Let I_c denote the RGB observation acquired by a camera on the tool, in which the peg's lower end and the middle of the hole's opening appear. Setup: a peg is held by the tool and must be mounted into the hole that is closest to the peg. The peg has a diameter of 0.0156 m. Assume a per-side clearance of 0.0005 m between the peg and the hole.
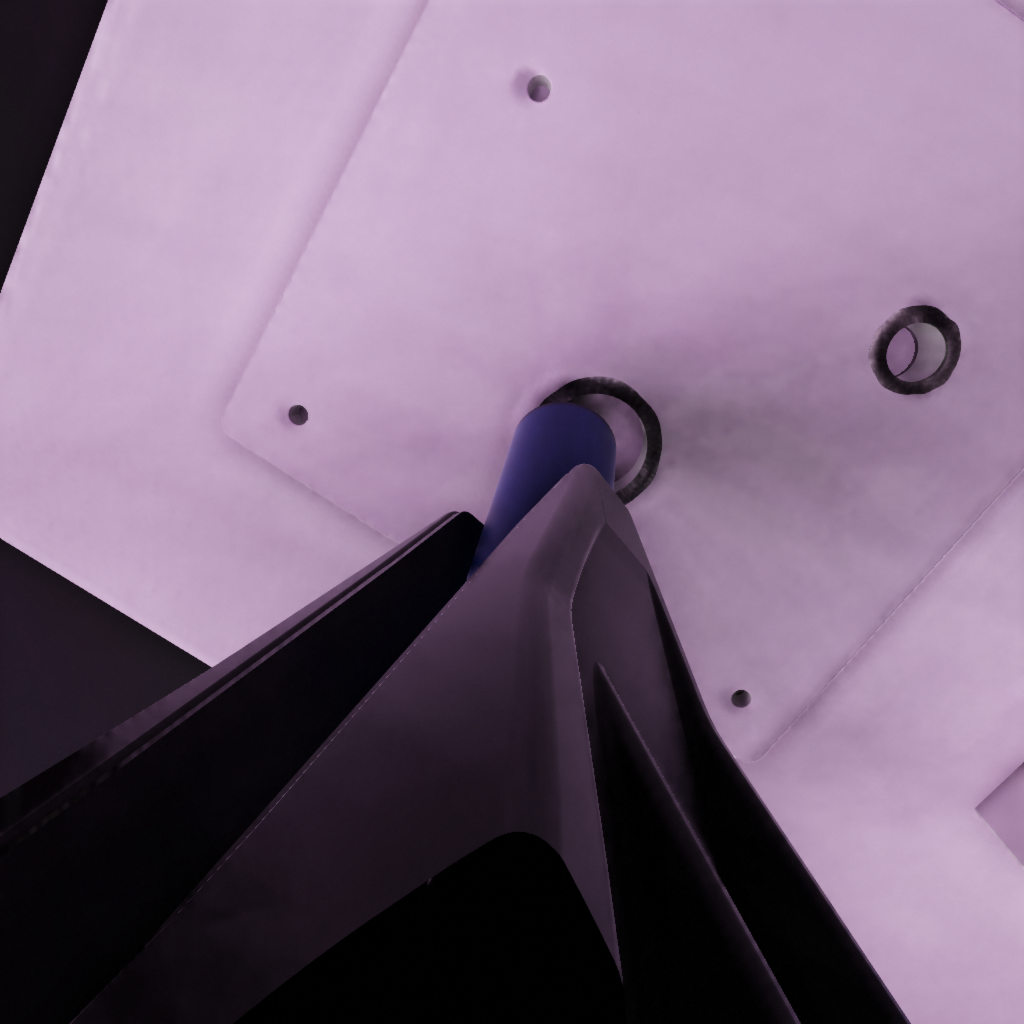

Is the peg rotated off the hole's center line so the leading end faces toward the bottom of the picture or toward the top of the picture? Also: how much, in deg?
up, 21°

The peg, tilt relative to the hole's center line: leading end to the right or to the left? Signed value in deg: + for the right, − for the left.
4

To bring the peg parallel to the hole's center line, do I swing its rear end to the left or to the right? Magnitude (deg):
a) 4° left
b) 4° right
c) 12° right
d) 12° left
b

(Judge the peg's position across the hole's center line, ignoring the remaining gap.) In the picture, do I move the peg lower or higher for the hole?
Move it lower in the picture.

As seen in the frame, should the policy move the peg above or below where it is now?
Below

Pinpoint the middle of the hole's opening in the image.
(594, 446)

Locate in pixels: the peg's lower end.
(563, 447)

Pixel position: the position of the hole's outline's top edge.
(596, 393)

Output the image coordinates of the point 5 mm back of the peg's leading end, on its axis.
(560, 464)

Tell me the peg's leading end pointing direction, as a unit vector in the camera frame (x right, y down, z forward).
[0.16, -0.58, 0.80]

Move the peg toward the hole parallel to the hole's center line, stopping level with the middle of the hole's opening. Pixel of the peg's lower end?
(565, 439)

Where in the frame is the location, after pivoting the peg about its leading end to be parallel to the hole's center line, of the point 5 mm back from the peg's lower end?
(563, 453)
